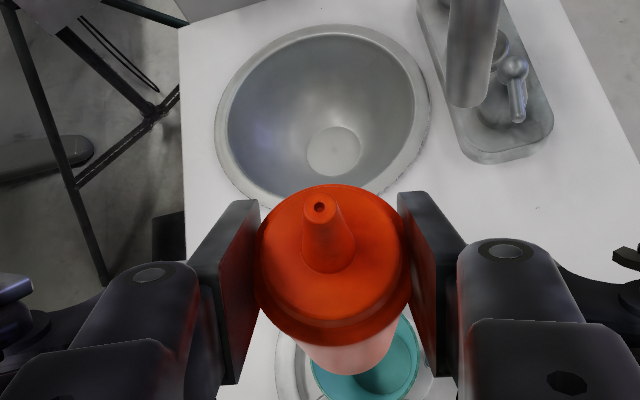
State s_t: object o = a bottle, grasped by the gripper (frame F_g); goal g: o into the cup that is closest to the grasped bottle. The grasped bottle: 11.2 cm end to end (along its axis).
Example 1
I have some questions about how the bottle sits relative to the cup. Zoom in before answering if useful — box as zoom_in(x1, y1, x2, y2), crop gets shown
zoom_in(120, 40, 480, 400)
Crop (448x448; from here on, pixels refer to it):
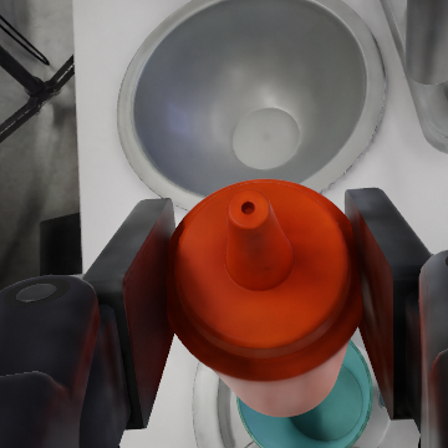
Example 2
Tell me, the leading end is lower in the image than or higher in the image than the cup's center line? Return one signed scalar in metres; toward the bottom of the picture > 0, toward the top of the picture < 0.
-0.0072
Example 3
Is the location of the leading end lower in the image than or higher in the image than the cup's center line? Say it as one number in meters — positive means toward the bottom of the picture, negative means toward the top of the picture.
-0.0072
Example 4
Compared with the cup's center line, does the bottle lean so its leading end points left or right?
left
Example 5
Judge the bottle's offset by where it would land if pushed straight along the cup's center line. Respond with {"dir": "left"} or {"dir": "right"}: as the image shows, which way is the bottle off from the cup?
{"dir": "left"}
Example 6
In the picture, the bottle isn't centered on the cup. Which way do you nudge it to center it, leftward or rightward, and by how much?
Rightward, 0.9 mm
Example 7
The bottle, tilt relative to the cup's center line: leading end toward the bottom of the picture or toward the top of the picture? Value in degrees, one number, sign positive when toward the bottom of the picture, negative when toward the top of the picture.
1.9
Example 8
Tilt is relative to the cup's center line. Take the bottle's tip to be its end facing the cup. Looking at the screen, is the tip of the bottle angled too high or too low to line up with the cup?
Too low
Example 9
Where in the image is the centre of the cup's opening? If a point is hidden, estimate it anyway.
(302, 389)
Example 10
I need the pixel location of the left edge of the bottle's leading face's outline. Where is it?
(223, 355)
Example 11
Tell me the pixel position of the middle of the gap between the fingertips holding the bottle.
(263, 247)
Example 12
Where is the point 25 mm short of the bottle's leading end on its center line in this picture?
(278, 339)
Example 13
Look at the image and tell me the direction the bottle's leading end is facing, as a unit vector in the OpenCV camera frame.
[0.09, 0.41, 0.91]
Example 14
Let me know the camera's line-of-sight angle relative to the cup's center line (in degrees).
8.9
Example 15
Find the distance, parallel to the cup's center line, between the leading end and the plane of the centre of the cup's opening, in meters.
Unclear when looking along the axis: probably 0.0310 to 0.0540 m. A side view would help.
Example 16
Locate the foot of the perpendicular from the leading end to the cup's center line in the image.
(285, 380)
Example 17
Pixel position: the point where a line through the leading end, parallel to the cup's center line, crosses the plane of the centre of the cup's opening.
(299, 368)
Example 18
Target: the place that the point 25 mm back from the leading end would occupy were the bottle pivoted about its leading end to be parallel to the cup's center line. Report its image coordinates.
(264, 343)
